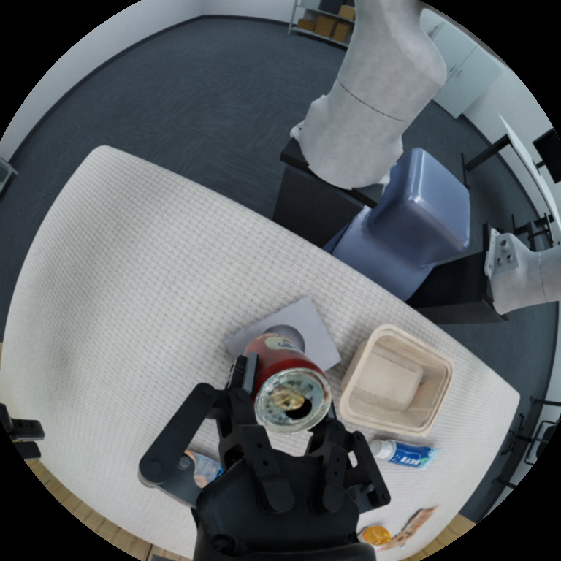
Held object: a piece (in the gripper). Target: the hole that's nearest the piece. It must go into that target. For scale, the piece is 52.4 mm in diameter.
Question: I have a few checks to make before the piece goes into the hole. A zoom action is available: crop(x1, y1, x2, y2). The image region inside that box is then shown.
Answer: crop(190, 270, 340, 420)
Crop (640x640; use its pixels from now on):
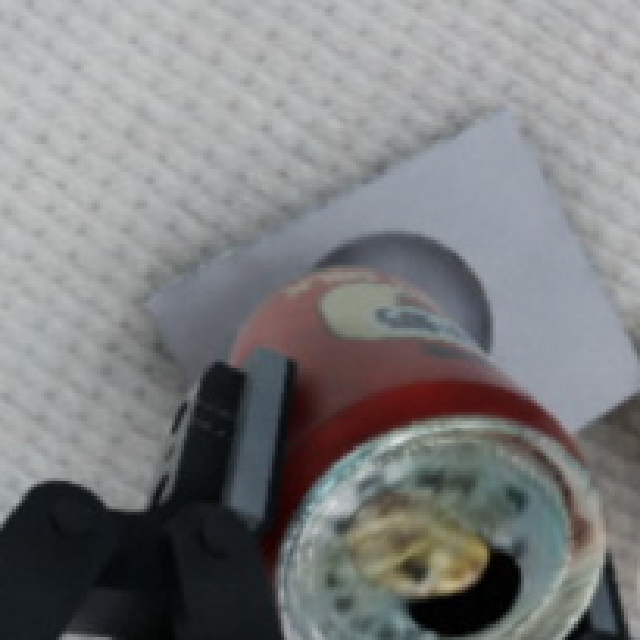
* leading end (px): (343, 375)
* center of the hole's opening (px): (391, 334)
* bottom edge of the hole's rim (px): (391, 433)
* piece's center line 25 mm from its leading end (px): (364, 416)
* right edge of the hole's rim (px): (492, 331)
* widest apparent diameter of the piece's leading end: 229 px
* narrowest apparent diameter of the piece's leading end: 210 px
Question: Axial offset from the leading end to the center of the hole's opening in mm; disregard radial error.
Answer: Can't tell exactly from nearly end-on: about 31 to 57 mm. A side view would help.
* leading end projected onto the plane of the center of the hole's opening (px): (328, 344)
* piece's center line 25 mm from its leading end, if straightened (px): (355, 399)
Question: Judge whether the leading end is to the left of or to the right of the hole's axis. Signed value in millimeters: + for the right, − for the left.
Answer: -17
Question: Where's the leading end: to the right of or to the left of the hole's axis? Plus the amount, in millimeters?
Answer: 17 mm left
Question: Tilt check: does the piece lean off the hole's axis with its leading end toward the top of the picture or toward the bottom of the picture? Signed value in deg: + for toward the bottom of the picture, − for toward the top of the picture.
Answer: -8
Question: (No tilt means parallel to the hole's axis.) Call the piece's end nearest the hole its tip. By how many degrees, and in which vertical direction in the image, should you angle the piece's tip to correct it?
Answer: 8° down
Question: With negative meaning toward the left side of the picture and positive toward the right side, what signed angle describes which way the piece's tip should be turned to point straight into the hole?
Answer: +4°
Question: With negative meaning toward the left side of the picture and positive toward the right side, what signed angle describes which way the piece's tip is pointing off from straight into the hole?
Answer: -4°
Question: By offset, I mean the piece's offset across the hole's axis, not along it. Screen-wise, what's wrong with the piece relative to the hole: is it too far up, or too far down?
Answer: It's too far down on the screen.
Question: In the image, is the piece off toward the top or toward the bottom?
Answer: Bottom
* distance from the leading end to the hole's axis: 17 mm
